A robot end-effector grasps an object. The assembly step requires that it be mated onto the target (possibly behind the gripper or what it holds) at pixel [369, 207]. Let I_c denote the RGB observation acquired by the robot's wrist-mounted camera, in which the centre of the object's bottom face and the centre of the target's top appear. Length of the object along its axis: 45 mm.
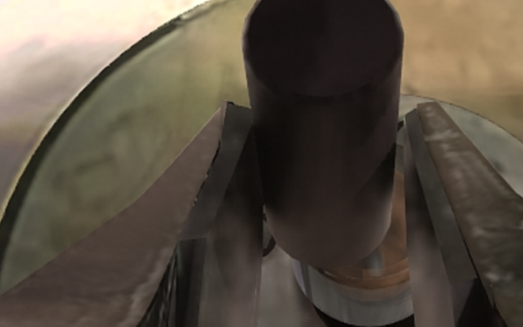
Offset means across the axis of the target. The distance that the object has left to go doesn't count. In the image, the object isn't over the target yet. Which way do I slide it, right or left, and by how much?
Right, 5.9 mm

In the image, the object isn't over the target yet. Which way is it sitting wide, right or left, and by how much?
Left, 5.9 mm

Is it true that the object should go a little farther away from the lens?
Yes
